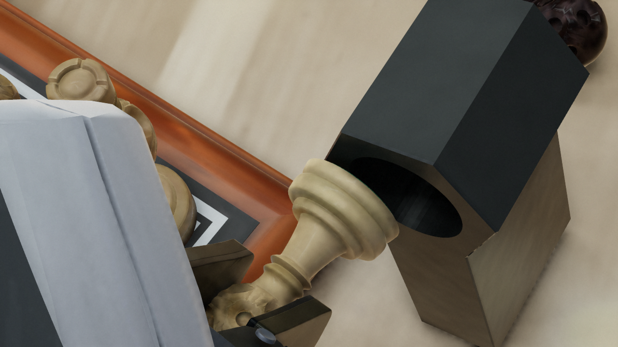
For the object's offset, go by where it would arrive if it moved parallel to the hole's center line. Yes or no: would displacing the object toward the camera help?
Yes

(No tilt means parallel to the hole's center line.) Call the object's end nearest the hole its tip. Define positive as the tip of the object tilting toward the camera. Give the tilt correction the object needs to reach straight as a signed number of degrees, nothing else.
-4

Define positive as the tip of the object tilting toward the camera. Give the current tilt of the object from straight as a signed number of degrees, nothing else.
4

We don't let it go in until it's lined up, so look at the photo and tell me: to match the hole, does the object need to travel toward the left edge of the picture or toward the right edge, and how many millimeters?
Toward the right edge, 11 mm

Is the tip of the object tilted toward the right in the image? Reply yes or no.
yes

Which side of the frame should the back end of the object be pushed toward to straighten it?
Right
